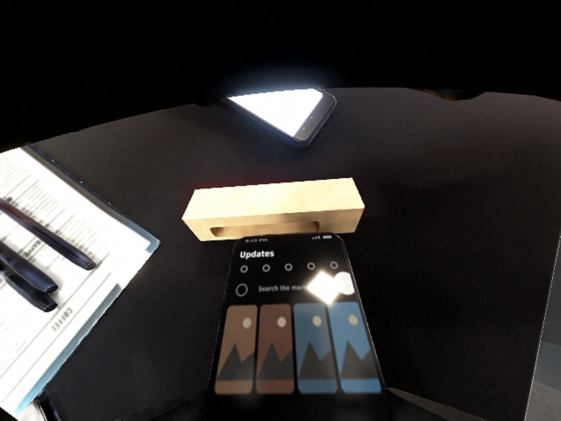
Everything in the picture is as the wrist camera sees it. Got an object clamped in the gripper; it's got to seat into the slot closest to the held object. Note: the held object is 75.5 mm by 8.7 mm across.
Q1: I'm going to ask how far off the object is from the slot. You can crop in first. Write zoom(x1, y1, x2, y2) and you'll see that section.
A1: zoom(130, 150, 390, 410)
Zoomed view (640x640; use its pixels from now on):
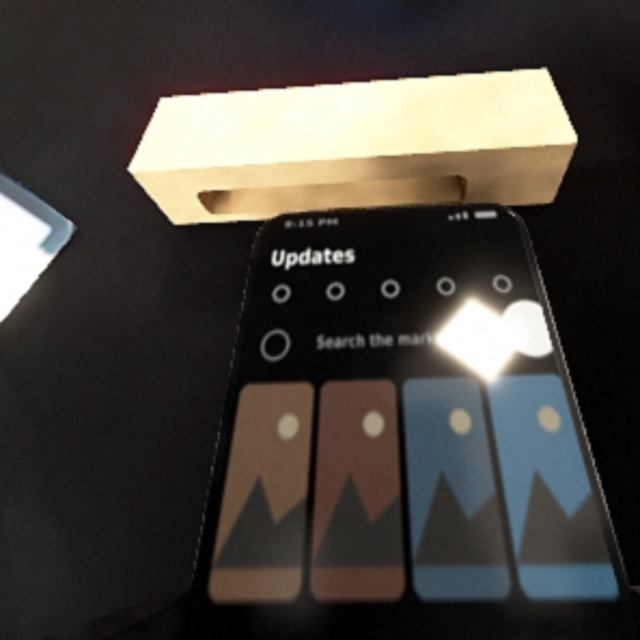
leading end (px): (387, 212)
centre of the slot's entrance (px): (331, 196)
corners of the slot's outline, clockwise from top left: (192, 191), (468, 174), (465, 200), (209, 215)
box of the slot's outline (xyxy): [192, 174, 468, 215]
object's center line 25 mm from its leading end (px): (391, 296)
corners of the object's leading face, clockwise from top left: (272, 210), (504, 198), (499, 213), (278, 224)
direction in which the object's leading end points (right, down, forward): [-0.01, -0.76, 0.65]
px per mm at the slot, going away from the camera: 1.9
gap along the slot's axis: 4.8 mm
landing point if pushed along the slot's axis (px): (386, 198)
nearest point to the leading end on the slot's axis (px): (330, 209)
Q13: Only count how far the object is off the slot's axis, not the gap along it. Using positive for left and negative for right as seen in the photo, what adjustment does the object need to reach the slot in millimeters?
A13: +16.5 mm
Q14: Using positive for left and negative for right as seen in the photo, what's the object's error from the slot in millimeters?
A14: -16.5 mm
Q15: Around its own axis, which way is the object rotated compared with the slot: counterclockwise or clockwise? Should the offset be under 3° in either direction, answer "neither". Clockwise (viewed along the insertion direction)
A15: neither
